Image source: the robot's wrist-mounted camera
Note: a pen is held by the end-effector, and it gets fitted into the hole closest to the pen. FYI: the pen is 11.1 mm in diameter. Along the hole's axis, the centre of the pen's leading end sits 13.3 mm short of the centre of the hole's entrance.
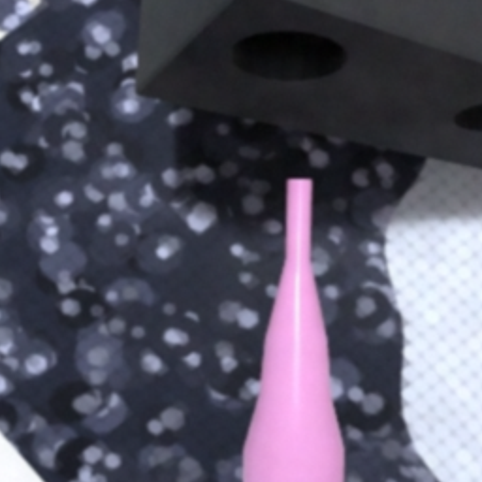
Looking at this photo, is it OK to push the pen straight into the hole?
No. Tilt the pen's tail end 6° toward the camera, pivoting on its leading end. Move the pen 2 mm left and 3 mm toward the camera. Then guide it straight in.
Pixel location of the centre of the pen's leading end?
x=299, y=180
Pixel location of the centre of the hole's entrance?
x=288, y=58
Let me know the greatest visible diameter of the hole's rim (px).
118
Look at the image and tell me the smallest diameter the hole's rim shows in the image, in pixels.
49
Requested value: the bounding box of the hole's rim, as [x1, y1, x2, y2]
[229, 31, 347, 80]
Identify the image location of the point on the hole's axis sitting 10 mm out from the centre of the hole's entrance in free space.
x=285, y=144
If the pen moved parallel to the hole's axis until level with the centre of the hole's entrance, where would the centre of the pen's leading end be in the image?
x=303, y=69
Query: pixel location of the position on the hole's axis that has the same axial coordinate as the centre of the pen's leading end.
x=284, y=173
